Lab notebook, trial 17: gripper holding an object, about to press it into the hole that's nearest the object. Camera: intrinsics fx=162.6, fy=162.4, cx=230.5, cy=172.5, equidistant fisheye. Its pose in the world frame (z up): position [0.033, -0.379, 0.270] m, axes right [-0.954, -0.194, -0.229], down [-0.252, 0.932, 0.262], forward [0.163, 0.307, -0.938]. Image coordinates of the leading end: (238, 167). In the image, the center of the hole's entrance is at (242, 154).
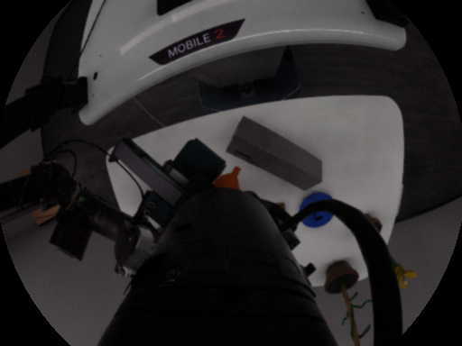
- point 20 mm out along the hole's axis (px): (238, 166)
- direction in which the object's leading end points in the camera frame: [0.45, -0.71, 0.54]
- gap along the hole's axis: 22.9 mm
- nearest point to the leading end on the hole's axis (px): (237, 168)
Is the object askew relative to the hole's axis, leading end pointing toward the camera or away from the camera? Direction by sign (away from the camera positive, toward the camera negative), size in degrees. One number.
+3
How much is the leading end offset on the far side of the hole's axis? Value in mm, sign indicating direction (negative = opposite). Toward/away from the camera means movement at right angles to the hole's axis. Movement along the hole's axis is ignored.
-1.6
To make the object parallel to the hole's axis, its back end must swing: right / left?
right
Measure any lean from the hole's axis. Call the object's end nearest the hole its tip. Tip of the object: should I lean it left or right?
Left.
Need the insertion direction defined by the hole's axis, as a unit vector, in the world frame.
[0.00, -0.65, -0.76]
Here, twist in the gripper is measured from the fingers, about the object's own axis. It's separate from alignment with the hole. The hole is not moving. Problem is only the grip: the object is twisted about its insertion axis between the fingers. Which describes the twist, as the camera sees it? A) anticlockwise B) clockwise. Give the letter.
A
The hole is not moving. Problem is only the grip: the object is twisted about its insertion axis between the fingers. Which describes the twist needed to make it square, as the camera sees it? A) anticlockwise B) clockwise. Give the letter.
B
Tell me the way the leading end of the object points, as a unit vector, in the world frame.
[-0.16, -0.59, -0.79]
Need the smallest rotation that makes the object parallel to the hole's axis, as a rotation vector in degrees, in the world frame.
[-4, -7, 6]
